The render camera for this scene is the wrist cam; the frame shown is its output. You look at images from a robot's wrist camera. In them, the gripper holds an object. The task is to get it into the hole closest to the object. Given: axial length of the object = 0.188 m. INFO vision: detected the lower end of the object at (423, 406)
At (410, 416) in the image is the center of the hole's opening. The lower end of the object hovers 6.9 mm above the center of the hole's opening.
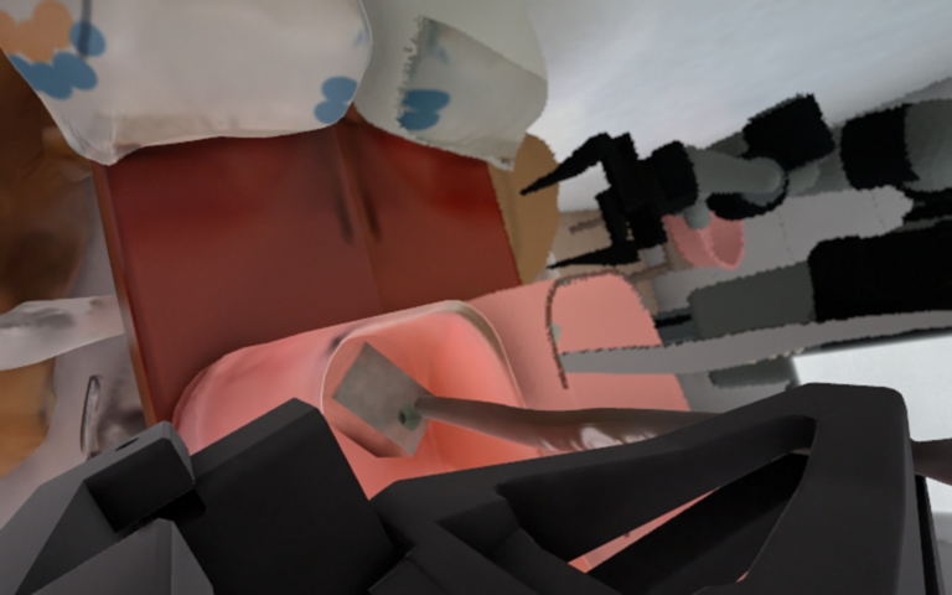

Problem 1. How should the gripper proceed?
Swing the object's back end 8° up in the image and 10° farther from the camera, pivoting on its leading end. Shift the object 3 mm down in the image and 2 mm closer to the camera. Then guide it straight in.
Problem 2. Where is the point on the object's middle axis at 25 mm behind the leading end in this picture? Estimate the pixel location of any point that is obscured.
(455, 412)
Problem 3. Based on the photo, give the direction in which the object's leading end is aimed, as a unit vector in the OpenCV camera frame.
[-0.52, 0.09, 0.85]
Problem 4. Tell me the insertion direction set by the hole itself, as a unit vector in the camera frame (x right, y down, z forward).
[-0.65, 0.22, 0.73]
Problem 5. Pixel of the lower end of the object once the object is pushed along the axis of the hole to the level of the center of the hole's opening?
(413, 407)
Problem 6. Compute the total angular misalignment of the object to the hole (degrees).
13
